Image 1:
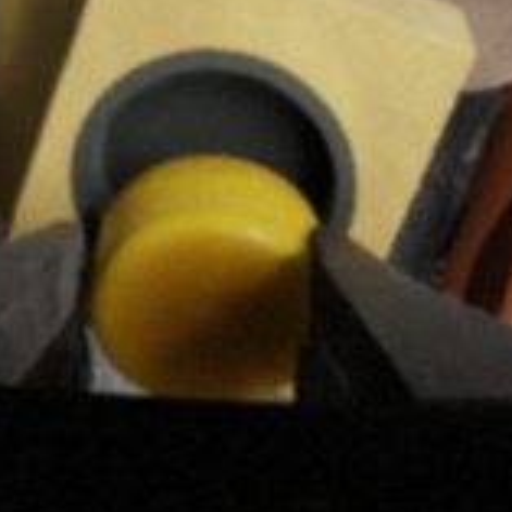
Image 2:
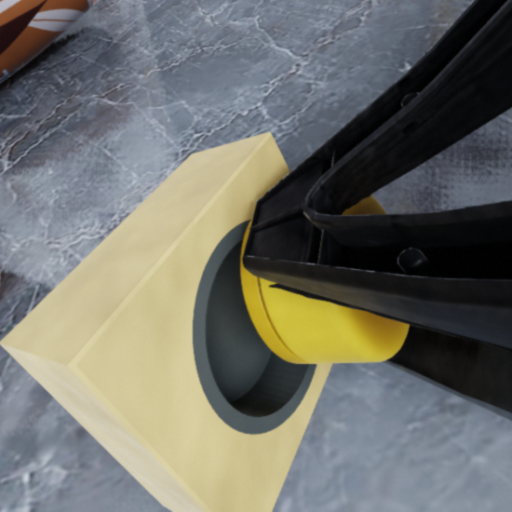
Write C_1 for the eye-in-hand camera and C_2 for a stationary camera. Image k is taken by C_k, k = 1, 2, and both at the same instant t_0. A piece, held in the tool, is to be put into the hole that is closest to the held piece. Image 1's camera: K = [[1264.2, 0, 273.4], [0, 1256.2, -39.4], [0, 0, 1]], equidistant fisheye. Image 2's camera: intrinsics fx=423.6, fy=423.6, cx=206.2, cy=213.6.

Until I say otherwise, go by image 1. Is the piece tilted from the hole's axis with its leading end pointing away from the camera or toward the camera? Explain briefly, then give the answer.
Leading end at x=210, y=253
10 mm back along its center line: x=209, y=294
If it were straight, that would be at x=203, y=285
The difference has a component of 6.9 px away from the camera
At about 6.88 px/mm, that's 6.9 / 6.88 = 1.0 mm
Its back end leans asin(1.0 / 10) = 6° that way, so its leading end points toward the camera
Final answer: toward

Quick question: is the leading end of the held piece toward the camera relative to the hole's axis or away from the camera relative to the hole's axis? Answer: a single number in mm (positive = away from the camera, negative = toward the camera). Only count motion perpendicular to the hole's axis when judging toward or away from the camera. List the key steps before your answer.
Image 1: leading end at x=210, y=253, hole at x=212, y=187
Image 2: leading end at x=292, y=279, hole at x=268, y=321
Let g be the gap along the axis, d the offset away from image 1's camera, and s the offset to the right in image 1
s ≈ 1.9 mm
In image 1 it looks 8.8 mm out along the axis: 0.38 g + 0.92 d - 0.01 s = 8.8
In image 2 it looks 4.1 mm out along the axis: 0.8 g + 0.31 d - 0.51 s = 4.1
Solving: g = 3.1 mm, d = 8.3 mm
Final answer: 8.3

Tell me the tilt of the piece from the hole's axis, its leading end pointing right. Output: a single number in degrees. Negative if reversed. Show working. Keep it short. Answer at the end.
Leading end at x=210, y=253
10 mm back along its center line: x=209, y=294
If it were straight, that would be at x=203, y=285
The difference has a component of 7.9 px right
At about 7.86 px/mm, that's 7.9 / 7.86 = 1.0 mm
Its back end leans asin(1.0 / 10) = 6° that way, so its leading end points left
Final answer: -6

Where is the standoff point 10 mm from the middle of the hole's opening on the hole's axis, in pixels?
x=204, y=215

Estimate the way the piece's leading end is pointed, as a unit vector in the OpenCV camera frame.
[-0.03, -0.32, 0.95]

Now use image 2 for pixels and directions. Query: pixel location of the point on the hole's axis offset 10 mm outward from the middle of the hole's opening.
x=315, y=326

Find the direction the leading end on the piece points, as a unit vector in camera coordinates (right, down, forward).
[-0.69, 0.24, 0.69]

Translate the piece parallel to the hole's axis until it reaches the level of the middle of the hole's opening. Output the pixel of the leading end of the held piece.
x=279, y=279

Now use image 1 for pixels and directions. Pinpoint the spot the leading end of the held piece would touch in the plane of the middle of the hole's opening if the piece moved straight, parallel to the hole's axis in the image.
x=212, y=244

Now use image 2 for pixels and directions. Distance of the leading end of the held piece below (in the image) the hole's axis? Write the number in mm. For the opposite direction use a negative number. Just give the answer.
-7.9

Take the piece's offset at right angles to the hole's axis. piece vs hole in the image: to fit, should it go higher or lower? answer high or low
low
